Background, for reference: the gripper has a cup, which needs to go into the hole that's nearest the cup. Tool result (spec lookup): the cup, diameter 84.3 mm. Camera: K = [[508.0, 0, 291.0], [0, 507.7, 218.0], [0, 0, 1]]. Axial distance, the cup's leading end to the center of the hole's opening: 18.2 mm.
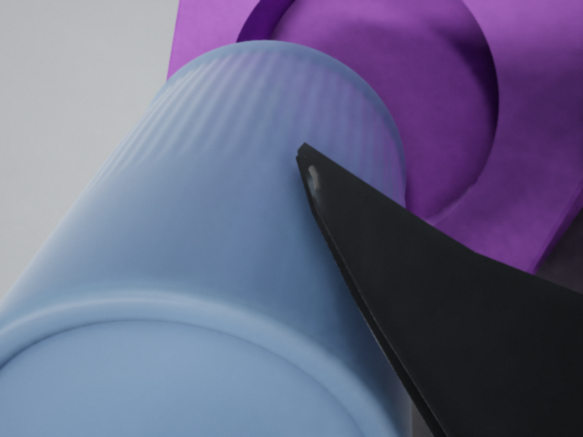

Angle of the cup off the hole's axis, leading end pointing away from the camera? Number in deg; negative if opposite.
+19
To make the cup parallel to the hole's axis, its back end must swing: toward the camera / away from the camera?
away
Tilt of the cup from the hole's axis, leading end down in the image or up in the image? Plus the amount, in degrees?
up, 14°
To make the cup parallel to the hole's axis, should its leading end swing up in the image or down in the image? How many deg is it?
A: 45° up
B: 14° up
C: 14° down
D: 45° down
C
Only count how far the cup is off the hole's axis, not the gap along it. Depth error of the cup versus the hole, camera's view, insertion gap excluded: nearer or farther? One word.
farther
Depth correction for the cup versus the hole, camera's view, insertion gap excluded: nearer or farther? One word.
nearer
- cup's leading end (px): [268, 182]
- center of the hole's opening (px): [345, 112]
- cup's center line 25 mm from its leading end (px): [258, 214]
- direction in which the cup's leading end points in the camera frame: [0.07, -0.41, 0.91]
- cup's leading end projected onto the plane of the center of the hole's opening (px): [294, 169]
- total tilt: 23°
